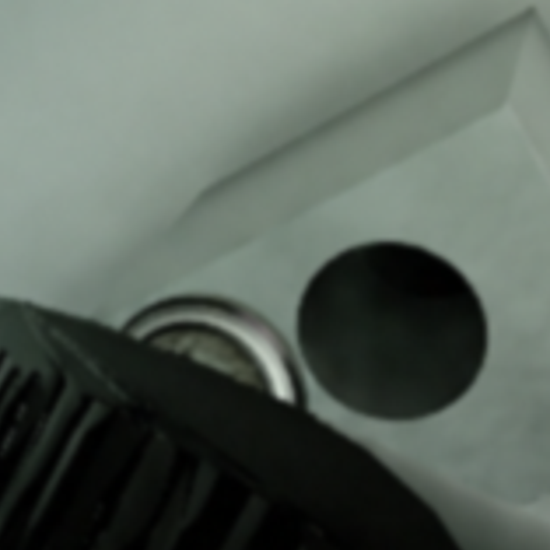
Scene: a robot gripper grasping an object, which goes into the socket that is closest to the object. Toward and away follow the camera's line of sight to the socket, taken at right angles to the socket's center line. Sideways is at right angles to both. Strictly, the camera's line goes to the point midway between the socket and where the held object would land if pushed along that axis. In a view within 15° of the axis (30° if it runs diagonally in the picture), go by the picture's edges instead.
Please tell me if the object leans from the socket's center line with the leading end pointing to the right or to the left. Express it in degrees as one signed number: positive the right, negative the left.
6
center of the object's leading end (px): [207, 393]
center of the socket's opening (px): [390, 332]
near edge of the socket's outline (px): [431, 252]
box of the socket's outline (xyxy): [296, 241, 487, 420]
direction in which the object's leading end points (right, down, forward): [0.32, -0.20, 0.93]
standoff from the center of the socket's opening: 20.7 mm
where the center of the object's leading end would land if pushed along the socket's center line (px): [268, 293]
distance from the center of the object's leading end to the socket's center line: 10.6 mm
